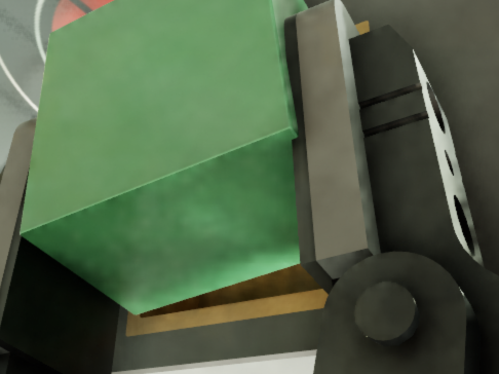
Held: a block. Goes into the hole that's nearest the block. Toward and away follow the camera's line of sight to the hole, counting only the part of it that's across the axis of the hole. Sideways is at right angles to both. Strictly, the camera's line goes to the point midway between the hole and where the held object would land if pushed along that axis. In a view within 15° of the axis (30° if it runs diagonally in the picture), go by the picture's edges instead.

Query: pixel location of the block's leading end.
[237, 172]
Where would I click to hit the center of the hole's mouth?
[246, 178]
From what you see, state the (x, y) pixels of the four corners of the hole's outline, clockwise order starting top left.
[161, 108], [354, 38], [369, 281], [139, 318]
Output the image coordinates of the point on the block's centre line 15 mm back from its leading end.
[187, 117]
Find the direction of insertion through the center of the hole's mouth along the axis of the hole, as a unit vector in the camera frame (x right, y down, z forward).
[0.60, 0.45, 0.66]
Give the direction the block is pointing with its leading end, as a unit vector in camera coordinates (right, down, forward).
[0.51, 0.56, 0.65]
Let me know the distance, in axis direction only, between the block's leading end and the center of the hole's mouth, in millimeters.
5.1
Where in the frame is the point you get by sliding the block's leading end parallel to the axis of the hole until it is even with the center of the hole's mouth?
[254, 185]
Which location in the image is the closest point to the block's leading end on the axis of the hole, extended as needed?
[228, 165]
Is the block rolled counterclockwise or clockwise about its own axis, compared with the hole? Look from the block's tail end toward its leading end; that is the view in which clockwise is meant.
Counterclockwise
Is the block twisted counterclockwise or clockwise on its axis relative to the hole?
Counterclockwise
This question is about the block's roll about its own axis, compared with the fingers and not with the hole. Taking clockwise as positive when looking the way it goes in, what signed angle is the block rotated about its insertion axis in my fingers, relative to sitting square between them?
-5°
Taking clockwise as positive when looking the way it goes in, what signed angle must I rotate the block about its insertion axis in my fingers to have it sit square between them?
5°
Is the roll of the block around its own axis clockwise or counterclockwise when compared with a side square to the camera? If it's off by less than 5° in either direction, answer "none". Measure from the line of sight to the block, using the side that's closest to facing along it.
Clockwise
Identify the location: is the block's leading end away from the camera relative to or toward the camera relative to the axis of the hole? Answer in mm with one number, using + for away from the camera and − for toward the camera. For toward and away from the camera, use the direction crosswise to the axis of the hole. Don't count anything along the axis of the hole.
-2.3
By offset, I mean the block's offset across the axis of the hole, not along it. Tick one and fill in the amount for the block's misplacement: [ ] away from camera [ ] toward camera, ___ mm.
Toward camera, 2.3 mm
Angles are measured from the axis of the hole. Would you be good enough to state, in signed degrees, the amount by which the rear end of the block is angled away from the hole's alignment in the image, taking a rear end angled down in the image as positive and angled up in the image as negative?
-8°
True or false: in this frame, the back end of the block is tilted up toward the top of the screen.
True
